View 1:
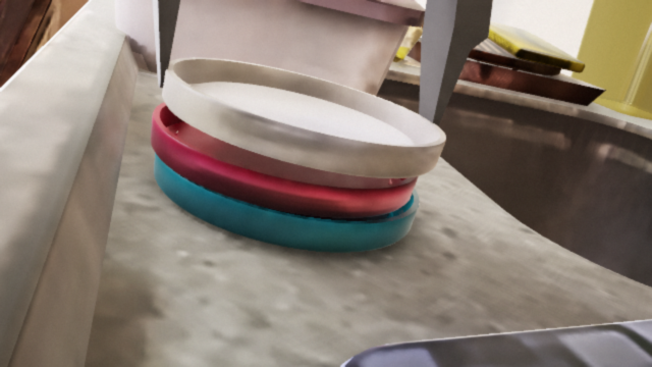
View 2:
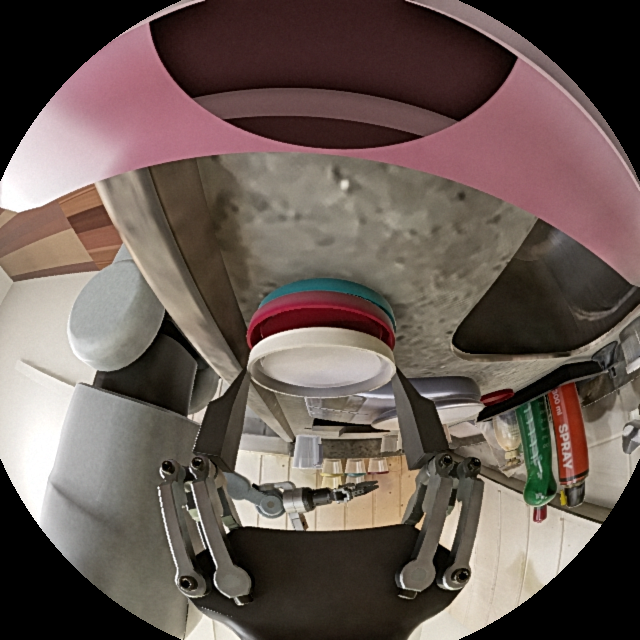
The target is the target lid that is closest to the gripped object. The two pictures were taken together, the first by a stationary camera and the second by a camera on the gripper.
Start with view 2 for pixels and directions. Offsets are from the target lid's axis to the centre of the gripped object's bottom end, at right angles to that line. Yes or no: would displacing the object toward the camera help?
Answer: Yes
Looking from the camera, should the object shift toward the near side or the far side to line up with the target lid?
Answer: Near side
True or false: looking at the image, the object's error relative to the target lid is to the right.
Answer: True
